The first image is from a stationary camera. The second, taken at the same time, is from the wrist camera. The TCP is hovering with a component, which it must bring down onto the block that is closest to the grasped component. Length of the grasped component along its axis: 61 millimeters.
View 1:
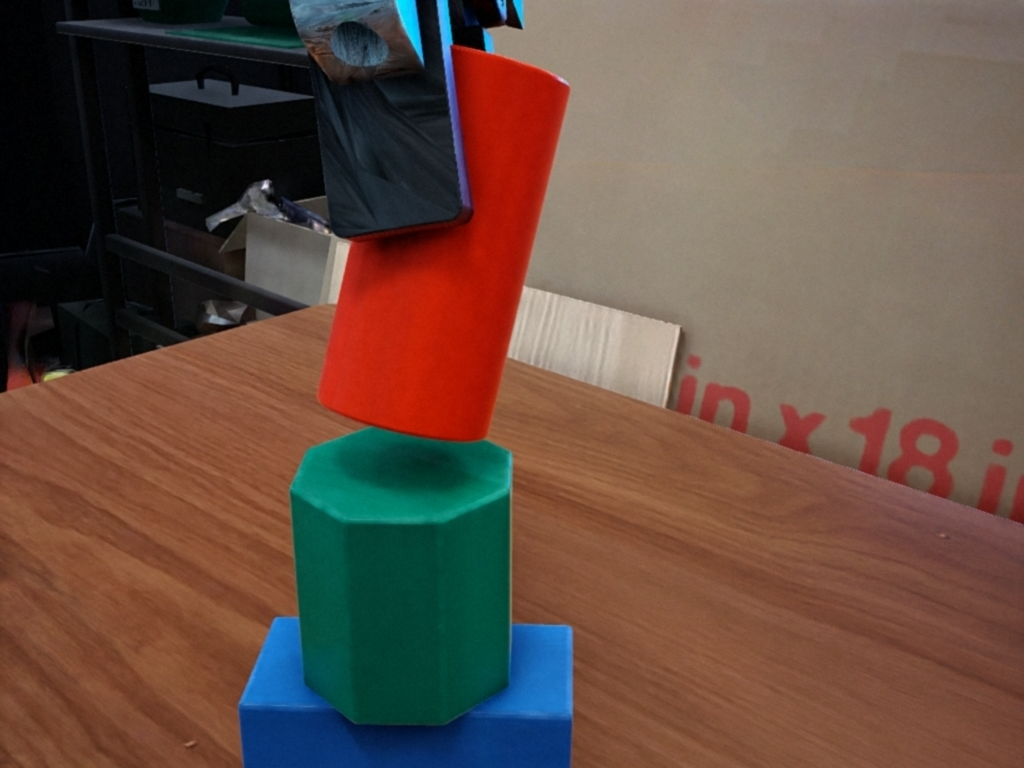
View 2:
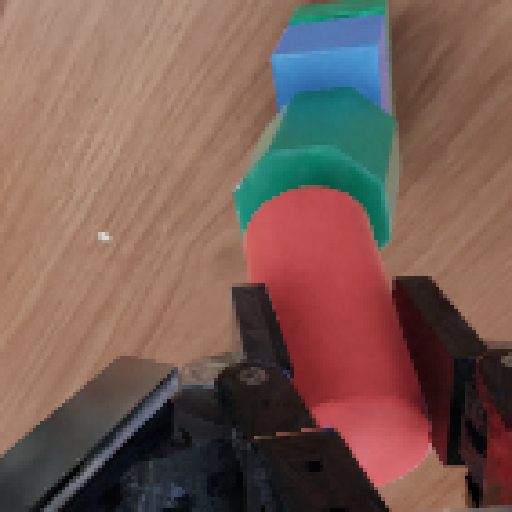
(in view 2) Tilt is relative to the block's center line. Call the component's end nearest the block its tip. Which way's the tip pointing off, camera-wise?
Toward the camera.
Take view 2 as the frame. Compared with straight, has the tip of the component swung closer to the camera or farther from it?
closer
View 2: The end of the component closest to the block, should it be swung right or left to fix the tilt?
It should be swung right.
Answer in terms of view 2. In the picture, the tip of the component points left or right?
left
